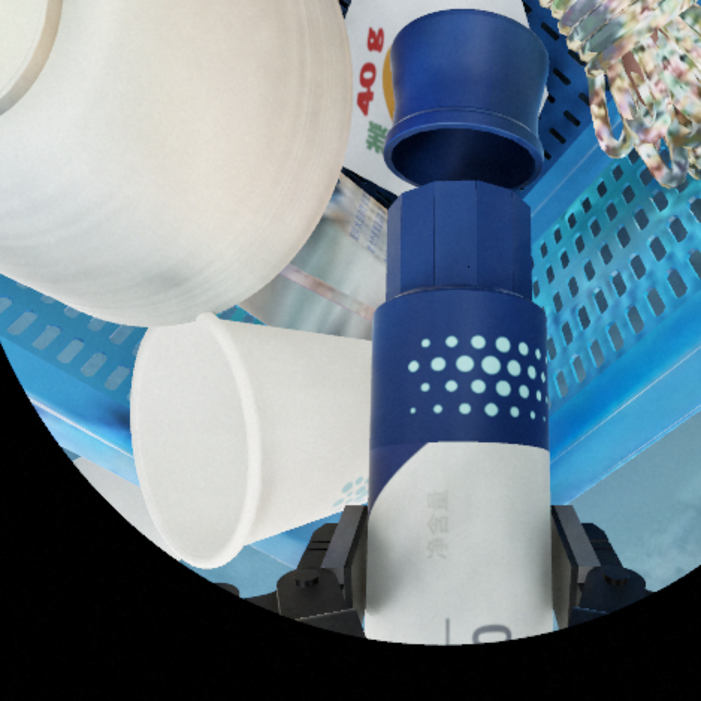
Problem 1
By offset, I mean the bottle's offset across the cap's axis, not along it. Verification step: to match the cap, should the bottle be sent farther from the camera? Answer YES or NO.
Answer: YES
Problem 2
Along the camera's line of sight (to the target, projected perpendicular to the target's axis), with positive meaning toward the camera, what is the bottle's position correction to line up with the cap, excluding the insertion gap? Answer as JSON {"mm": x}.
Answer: {"mm": -4.5}
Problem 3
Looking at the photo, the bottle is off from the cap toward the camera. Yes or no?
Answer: Yes
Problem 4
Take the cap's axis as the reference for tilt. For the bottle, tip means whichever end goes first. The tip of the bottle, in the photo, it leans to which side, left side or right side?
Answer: left
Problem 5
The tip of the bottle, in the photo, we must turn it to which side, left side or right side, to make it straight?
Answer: right
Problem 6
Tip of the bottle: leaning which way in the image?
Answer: Left
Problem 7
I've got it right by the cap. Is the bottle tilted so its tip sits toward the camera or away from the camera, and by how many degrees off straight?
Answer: Tip away from the camera, 7°
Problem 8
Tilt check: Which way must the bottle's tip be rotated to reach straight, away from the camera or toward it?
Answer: The tip must be rotated 7° toward the camera.
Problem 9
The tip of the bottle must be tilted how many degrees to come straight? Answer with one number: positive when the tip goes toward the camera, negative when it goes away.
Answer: +7°
